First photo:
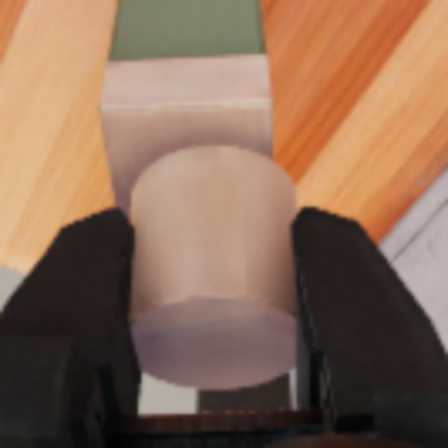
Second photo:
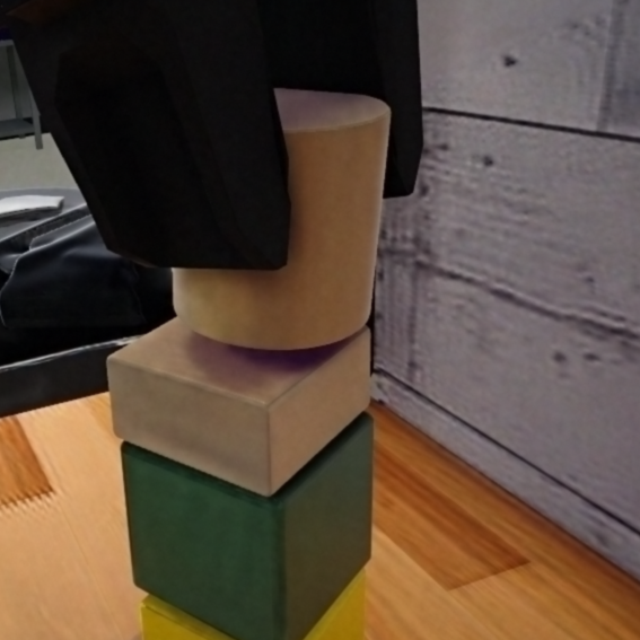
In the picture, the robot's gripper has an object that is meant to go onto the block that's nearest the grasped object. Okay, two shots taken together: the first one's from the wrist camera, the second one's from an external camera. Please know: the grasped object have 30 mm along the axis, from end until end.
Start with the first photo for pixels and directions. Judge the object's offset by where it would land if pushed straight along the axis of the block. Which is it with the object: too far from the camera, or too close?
Too far from the camera, 2.9 mm.

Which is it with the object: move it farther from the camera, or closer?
Move it closer to the camera, 2.9 mm.

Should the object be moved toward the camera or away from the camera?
toward the camera

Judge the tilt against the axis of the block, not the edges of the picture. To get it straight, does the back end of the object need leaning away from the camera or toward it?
Toward the camera

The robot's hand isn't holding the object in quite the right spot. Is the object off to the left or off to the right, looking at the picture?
It's off to the right.
